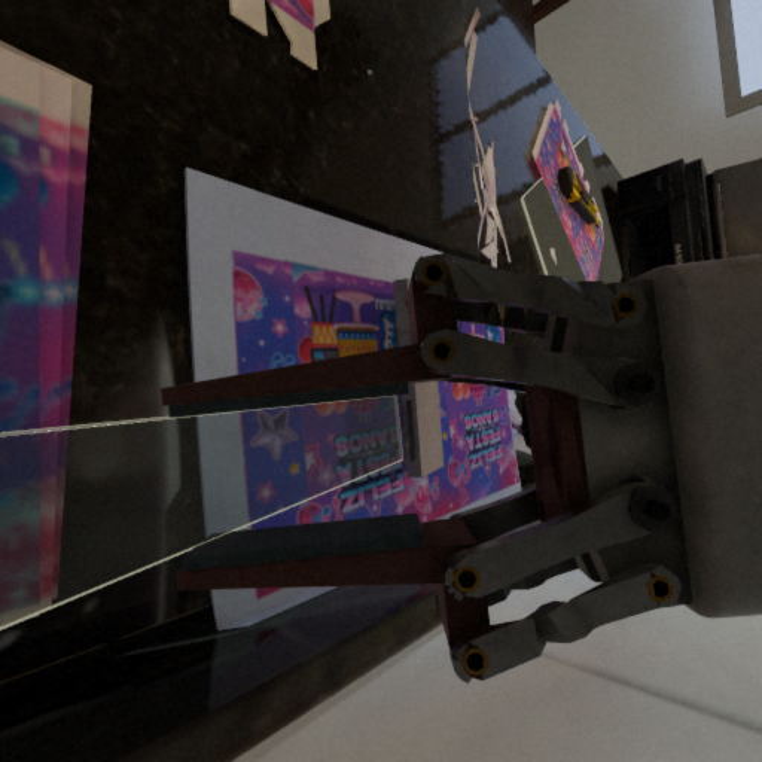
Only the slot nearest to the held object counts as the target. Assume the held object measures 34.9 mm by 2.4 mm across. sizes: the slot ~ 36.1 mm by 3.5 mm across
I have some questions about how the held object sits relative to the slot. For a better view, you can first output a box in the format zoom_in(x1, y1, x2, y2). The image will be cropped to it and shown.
zoom_in(250, 310, 470, 530)
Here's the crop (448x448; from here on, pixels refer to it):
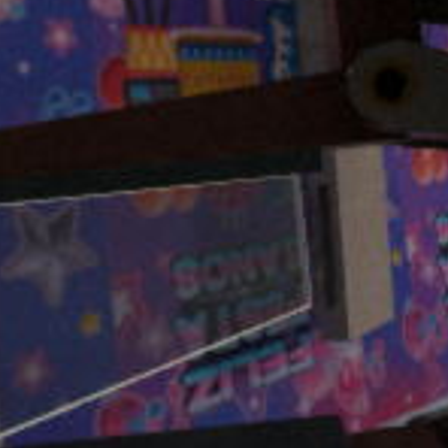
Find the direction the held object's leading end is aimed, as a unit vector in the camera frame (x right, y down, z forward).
[0.46, -0.02, 0.89]
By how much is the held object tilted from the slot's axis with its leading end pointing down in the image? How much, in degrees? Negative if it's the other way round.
-1
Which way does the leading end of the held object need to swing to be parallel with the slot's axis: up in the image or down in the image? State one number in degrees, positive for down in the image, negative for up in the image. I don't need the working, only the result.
1
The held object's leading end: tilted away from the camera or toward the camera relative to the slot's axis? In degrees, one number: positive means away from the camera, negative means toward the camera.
-1
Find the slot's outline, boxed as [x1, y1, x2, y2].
[316, 183, 337, 310]
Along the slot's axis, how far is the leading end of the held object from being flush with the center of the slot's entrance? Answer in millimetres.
22 mm
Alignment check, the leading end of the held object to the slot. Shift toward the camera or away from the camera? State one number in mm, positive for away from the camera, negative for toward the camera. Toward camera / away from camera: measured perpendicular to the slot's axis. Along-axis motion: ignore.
3
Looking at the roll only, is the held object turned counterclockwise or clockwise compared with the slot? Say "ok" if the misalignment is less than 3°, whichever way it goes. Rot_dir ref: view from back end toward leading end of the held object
ok
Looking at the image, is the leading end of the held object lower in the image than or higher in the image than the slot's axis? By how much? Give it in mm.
higher, 4 mm
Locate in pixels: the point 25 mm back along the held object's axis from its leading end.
(256, 250)
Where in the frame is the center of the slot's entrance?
(327, 247)
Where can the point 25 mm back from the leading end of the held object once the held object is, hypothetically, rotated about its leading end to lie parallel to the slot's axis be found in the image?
(257, 249)
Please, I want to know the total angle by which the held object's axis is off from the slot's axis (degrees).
1°
